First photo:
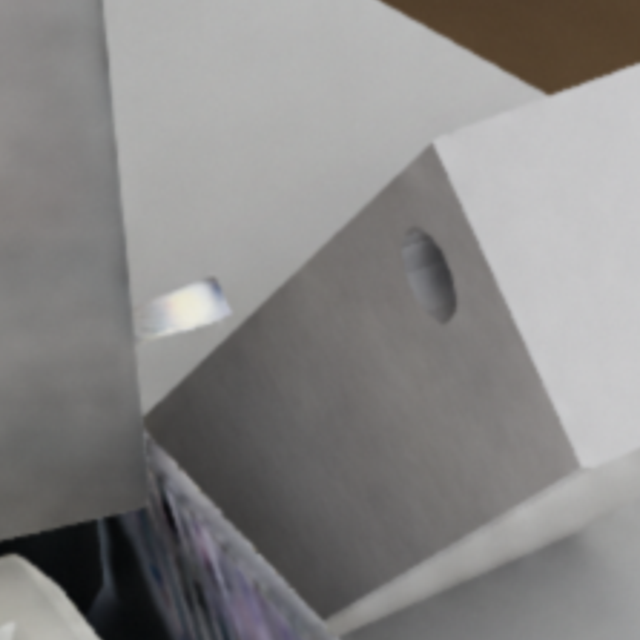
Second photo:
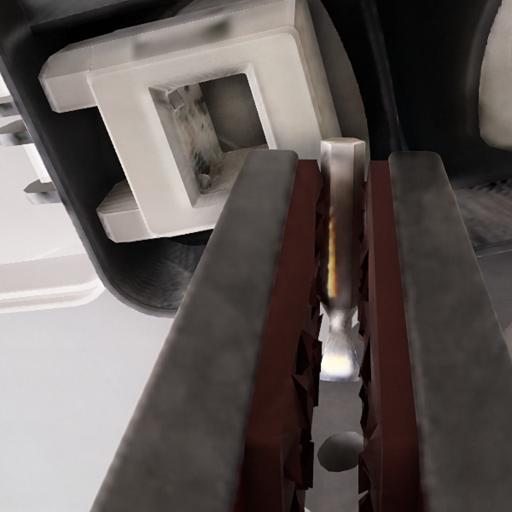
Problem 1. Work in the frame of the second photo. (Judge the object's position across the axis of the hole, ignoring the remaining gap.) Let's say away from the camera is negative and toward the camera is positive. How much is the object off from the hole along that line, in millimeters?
+3 mm
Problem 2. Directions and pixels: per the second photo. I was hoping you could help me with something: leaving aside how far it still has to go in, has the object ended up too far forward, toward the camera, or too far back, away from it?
forward
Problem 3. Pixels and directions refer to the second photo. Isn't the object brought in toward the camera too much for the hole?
Yes
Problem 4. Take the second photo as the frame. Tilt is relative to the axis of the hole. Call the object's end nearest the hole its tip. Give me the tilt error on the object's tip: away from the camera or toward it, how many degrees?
Toward the camera, 8.5°
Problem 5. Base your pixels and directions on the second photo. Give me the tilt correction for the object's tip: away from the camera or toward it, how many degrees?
Away from the camera, 8.5°
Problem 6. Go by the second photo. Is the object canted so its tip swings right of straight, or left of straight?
Left
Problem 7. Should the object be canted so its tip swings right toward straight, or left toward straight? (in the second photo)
Right
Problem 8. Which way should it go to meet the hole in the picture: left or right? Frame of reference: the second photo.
Left
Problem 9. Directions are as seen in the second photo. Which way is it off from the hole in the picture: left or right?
Right
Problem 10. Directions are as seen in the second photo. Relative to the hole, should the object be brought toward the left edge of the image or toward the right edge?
It should be brought toward the left edge.
